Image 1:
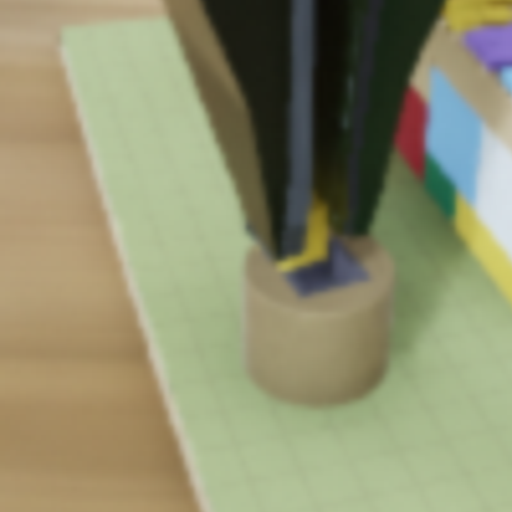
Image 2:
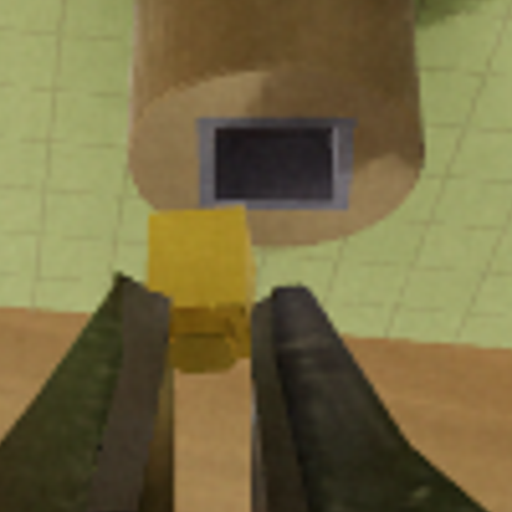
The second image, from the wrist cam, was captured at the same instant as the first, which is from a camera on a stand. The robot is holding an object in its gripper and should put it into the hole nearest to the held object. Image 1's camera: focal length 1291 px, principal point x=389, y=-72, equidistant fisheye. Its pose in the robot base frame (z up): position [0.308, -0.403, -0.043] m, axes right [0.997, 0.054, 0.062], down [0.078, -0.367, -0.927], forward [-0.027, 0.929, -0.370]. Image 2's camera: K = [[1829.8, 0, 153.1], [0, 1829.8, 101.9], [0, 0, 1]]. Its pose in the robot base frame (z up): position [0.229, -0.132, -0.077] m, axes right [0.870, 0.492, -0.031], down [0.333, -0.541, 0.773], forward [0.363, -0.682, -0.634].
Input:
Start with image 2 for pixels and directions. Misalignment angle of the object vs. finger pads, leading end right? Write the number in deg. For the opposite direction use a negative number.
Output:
+0.1

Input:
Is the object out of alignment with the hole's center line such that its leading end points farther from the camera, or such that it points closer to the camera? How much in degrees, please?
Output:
1.1 degrees farther

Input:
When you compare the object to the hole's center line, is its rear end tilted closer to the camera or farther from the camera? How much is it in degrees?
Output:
1.1 degrees closer

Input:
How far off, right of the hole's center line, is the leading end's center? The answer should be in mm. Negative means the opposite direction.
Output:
-6.0

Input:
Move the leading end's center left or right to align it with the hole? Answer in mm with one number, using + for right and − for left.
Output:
+6.0

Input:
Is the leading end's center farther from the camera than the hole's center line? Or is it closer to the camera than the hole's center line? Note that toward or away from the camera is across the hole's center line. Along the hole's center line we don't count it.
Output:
Farther

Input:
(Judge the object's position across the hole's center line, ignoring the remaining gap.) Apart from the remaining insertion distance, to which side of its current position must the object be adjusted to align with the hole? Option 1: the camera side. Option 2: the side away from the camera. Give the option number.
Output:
1

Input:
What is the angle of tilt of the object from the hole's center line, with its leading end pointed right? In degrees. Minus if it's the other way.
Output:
-0.4

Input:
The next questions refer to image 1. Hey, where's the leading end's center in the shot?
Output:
x=291, y=251

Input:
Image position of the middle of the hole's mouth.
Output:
x=319, y=266

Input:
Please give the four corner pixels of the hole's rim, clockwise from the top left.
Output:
x=277, y=256, x=334, y=242, x=362, y=276, x=304, y=291

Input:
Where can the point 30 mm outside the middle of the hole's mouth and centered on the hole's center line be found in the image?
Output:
x=326, y=107

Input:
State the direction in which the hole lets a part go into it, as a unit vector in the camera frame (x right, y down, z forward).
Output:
[-0.06, 0.93, 0.37]

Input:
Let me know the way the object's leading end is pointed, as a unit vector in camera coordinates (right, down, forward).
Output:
[-0.06, 0.93, 0.35]

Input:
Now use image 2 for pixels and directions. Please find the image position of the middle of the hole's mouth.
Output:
x=275, y=164

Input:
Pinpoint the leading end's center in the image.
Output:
x=202, y=238

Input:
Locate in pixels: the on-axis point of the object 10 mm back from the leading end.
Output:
x=201, y=340

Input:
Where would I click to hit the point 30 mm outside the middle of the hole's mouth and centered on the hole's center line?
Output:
x=279, y=490

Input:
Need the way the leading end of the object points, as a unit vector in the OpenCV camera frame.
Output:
[0.02, -0.76, 0.65]

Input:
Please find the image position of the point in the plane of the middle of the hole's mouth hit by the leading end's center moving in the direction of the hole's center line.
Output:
x=203, y=179

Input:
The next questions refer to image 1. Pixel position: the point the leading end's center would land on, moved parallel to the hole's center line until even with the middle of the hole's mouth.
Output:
x=291, y=281

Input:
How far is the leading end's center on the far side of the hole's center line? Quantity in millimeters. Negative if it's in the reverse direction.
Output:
-4.5
